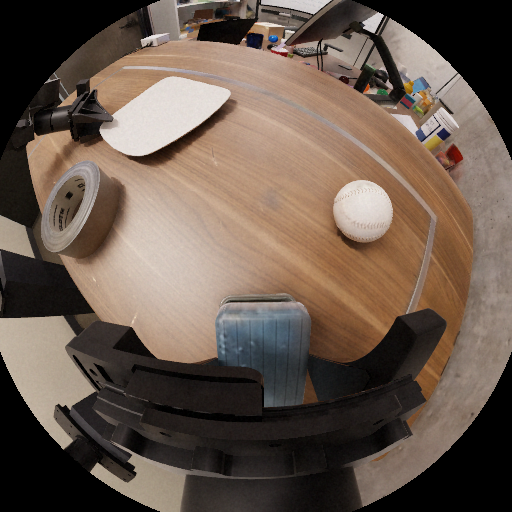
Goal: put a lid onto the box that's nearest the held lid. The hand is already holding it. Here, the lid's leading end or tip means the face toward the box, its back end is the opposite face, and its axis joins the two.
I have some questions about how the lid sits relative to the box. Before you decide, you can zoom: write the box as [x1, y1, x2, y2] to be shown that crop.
[200, 260, 380, 440]
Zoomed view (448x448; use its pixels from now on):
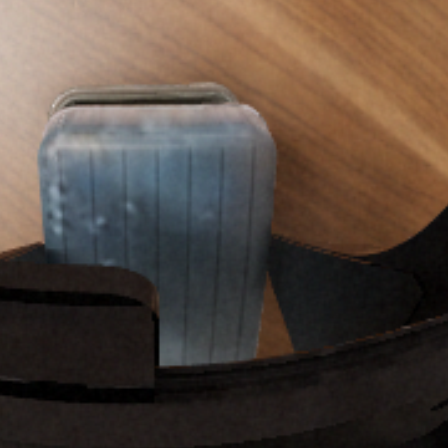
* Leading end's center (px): (156, 256)
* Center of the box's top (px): (150, 234)
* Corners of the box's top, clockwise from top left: (52, 94), (239, 89), (237, 341), (65, 353)
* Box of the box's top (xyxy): [52, 89, 239, 353]
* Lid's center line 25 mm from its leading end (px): (158, 294)
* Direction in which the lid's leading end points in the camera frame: [0.01, 0.01, 1.00]
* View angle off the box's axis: 20°

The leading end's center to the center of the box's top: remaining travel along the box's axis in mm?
Unclear from this far: probably 11 to 32 mm. A closer look would settle it.
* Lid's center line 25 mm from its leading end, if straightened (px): (165, 283)
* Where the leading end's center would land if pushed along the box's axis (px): (152, 243)
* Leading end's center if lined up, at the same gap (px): (154, 246)

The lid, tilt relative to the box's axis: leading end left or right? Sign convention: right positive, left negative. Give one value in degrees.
8

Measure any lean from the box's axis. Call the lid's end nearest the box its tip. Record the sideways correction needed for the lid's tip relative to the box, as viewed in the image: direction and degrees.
Left, 8°

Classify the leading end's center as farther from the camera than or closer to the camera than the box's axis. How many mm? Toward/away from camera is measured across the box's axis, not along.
Farther, 4.3 mm

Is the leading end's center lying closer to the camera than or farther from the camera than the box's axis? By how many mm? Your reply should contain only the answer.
Farther, 4.3 mm

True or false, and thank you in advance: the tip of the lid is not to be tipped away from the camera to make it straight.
False

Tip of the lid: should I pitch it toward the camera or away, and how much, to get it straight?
Away, 9°

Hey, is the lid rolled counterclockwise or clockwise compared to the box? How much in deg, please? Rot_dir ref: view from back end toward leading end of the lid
0°
